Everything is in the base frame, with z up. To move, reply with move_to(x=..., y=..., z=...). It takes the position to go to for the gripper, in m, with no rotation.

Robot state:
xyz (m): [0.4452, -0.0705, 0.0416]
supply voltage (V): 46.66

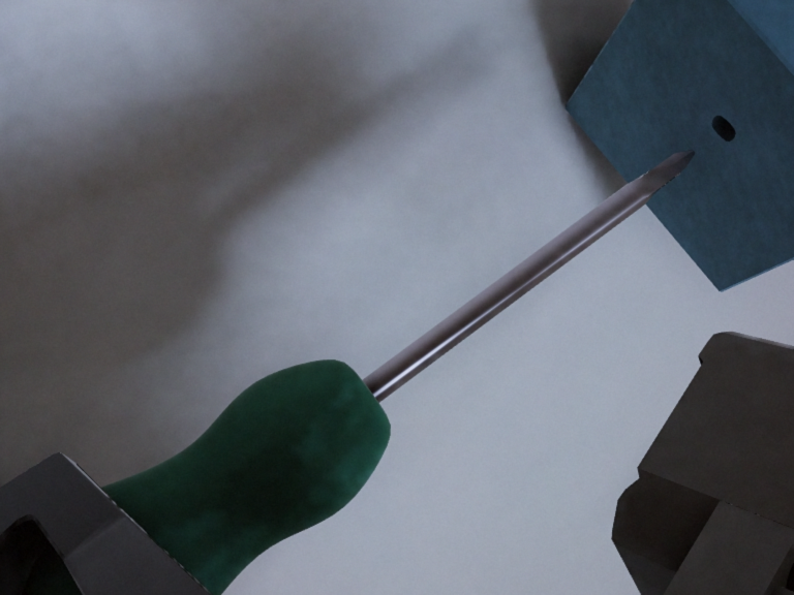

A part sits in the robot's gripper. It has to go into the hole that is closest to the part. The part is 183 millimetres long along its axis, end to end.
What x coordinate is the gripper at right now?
0.4452

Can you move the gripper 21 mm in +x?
move_to(x=0.4662, y=-0.0705, z=0.0416)
